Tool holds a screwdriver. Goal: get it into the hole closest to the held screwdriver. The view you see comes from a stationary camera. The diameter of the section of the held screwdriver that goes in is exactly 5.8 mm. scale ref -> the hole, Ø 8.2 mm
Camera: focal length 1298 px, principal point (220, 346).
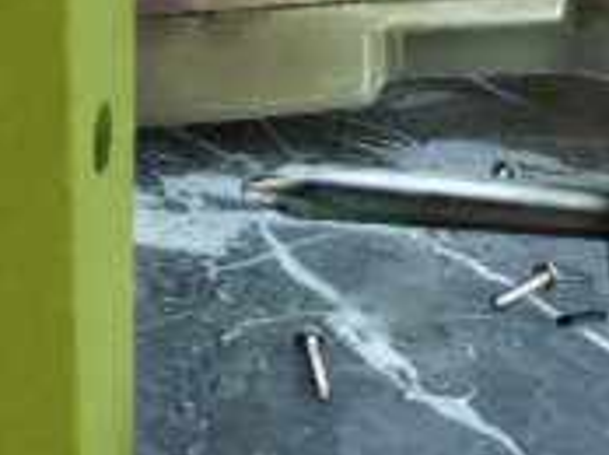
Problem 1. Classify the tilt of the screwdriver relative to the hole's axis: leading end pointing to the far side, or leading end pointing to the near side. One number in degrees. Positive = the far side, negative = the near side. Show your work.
If it were straight, the screwdriver would be seen about 83° from end-on
It's seen about 90° from end-on
Its back end leans 90 - 83 = 7° to the far side, so its leading end points to the near side
Final answer: -7
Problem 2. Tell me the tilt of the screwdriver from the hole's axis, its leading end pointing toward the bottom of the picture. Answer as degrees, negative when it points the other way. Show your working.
Leading end at (241, 187)
30 mm back along its center line: (532, 207)
If it were straight, that would be at (537, 219)
The difference has a component of 10.3 px toward the top of the picture
At about 9.93 px/mm, that's 10.3 / 9.93 = 1.0 mm
Its back end leans asin(1.0 / 30) = 2° that way, so its leading end points toward the bottom of the picture
Final answer: 2
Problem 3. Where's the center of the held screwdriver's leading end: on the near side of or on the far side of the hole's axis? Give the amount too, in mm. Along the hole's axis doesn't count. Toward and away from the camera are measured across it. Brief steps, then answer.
Leading end at (241, 187), hole at (102, 138)
Gap along the axis ≈ 16.6 mm
Pushed straight in, it lands at (85, 170)
Its miss has a component of 14.4 px to the near side
Scale that way ≈ 2.2 px/mm
Offset = 14.4 / 2.2 = 6.5 mm
Final answer: near side, 6.5 mm
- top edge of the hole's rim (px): (106, 101)
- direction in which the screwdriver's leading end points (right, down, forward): [-1.00, -0.07, 0.00]
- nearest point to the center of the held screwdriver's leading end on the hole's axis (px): (252, 154)
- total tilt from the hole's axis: 7 degrees
